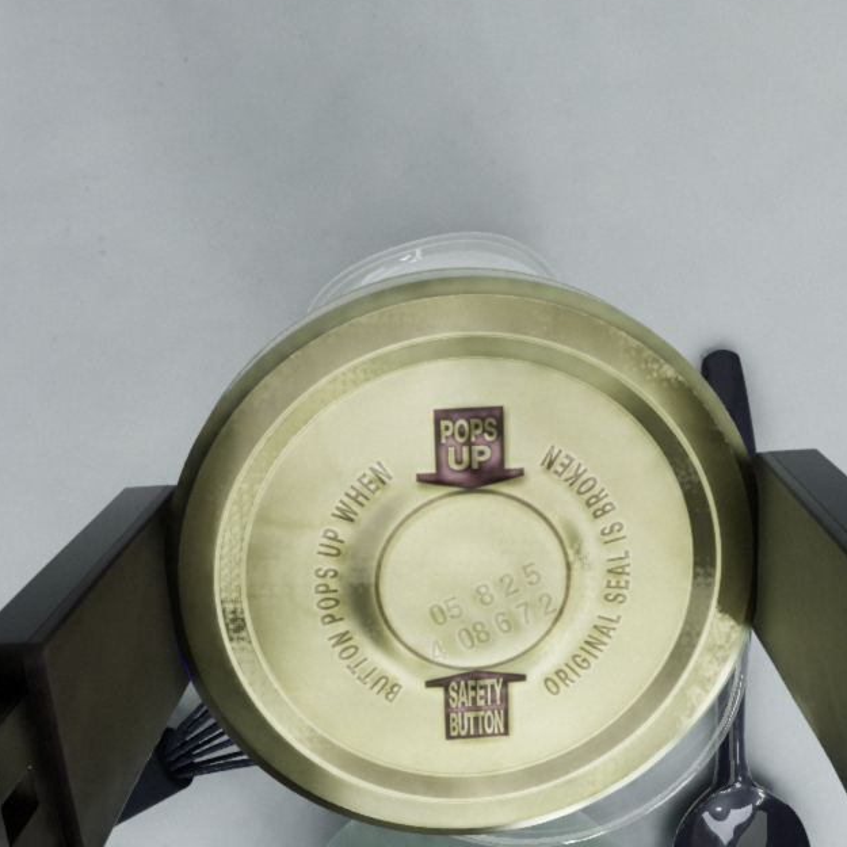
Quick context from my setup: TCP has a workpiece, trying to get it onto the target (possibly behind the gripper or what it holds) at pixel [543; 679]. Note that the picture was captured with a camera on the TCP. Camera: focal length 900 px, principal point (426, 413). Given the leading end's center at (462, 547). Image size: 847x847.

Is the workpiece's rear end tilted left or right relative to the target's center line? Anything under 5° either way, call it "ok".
ok

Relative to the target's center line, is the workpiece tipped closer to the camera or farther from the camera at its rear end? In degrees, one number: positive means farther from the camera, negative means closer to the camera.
-3

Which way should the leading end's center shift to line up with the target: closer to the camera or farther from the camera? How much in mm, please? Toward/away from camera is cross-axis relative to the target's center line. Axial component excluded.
26.4 mm farther

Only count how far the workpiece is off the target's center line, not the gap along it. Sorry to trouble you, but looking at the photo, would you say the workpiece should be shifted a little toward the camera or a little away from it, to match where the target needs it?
away

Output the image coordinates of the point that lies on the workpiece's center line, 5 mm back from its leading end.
(466, 565)

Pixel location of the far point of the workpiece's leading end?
(530, 777)

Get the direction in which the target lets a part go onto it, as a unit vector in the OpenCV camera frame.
[-0.06, -0.30, 0.95]

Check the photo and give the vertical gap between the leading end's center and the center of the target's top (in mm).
8.1

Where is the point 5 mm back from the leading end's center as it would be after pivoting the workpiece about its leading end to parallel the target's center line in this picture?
(466, 567)

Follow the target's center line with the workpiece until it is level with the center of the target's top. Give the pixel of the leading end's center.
(455, 520)
